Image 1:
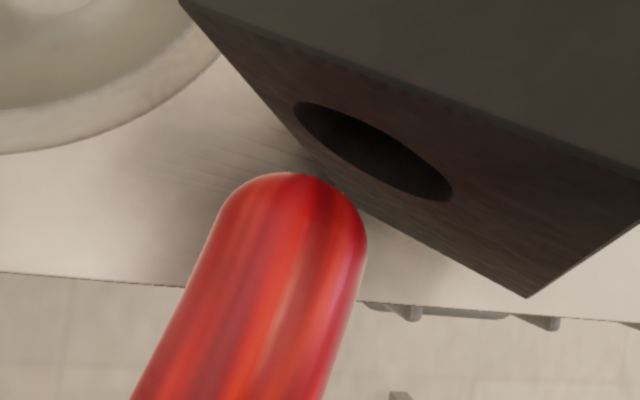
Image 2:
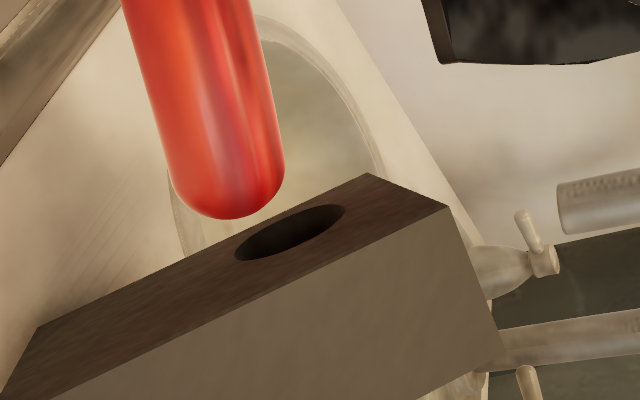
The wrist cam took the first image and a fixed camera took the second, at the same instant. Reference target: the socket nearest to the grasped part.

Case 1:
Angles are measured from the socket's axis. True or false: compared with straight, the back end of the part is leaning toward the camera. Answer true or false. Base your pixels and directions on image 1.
true

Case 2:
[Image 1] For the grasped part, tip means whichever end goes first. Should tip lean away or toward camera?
toward

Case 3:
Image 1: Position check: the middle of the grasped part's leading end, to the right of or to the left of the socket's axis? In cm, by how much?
left, 0.36 cm

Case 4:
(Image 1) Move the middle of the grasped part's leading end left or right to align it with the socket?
right

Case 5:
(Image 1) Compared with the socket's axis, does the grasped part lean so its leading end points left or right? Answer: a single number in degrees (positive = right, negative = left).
-2.5

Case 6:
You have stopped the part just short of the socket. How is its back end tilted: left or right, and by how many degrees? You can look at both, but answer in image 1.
Right, 2.5°

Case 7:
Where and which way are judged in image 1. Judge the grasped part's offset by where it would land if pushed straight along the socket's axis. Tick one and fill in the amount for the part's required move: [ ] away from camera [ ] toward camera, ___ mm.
Toward camera, 9.9 mm
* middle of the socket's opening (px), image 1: (370, 154)
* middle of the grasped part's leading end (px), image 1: (325, 185)
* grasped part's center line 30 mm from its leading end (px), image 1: (236, 345)
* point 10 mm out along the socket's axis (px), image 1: (336, 210)
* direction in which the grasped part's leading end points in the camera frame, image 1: [0.47, -0.84, 0.26]
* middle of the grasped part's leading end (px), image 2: (243, 214)
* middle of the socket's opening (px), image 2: (289, 230)
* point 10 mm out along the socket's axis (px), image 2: (271, 190)
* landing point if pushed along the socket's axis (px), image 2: (254, 239)
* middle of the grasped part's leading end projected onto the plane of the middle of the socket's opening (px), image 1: (344, 155)

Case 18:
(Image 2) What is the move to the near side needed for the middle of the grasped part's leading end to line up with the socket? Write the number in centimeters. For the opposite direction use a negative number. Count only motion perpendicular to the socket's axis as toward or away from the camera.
0.69

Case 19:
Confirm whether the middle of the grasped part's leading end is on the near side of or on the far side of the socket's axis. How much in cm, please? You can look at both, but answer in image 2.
far side, 0.69 cm
